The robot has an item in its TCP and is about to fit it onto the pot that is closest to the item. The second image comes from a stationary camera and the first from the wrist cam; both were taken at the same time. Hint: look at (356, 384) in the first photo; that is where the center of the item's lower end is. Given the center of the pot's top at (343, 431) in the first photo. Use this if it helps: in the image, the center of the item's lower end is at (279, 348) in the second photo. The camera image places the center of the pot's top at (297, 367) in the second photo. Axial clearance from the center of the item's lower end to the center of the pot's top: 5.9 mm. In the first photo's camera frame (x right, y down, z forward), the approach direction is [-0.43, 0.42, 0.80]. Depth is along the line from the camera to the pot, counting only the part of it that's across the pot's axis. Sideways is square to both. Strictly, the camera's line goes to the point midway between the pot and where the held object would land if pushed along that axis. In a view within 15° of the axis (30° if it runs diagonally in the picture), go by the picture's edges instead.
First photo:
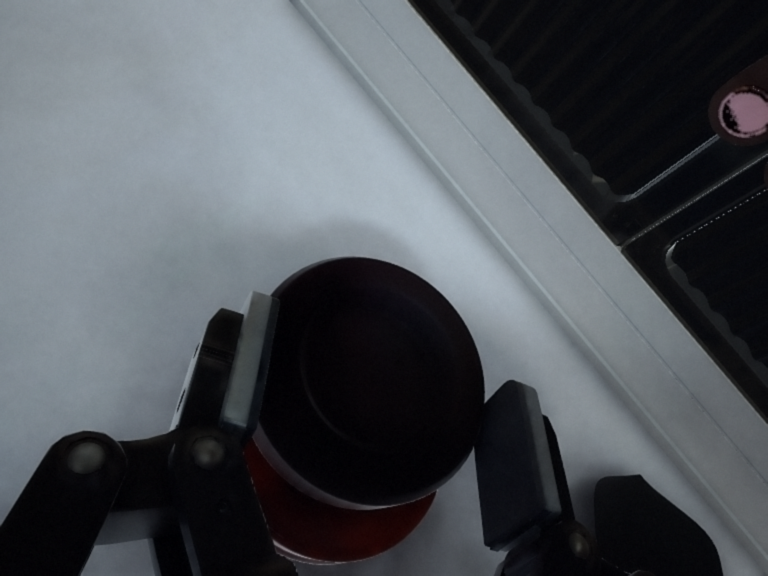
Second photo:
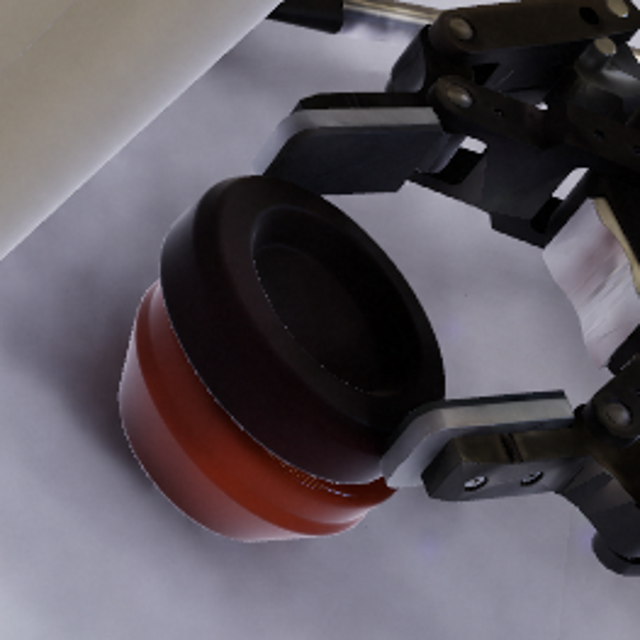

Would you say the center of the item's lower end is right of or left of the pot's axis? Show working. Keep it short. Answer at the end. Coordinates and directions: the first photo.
Leading end at (356, 384), pot at (343, 431)
Gap along the axis ≈ 5.9 mm
Pushed straight on, it lands at (348, 390)
Its miss has a component of 3.4 px right
Scale that way ≈ 3.35 px/mm
Offset = 3.4 / 3.35 = 1.0 mm
Final answer: Right
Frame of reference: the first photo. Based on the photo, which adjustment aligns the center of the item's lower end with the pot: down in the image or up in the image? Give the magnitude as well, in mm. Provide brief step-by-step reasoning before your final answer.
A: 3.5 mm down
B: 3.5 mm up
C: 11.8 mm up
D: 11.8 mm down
Leading end at (356, 384), pot at (343, 431)
Gap along the axis ≈ 5.9 mm
Pushed straight on, it lands at (348, 390)
Its miss has a component of 41.5 px up in the image
Scale that way ≈ 3.51 px/mm
Offset = 41.5 / 3.51 = 11.8 mm
Final answer: D
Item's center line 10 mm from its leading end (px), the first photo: (371, 373)
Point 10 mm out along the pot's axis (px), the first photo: (358, 422)
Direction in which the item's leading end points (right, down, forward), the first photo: [-0.42, 0.41, 0.81]
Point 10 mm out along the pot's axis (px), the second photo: (330, 339)
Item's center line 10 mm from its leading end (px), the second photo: (313, 320)
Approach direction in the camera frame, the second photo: [-0.65, 0.56, 0.50]
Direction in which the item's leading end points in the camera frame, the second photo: [-0.67, 0.55, 0.50]
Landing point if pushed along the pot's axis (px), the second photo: (260, 364)
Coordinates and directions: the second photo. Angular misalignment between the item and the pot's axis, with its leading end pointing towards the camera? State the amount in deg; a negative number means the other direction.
0
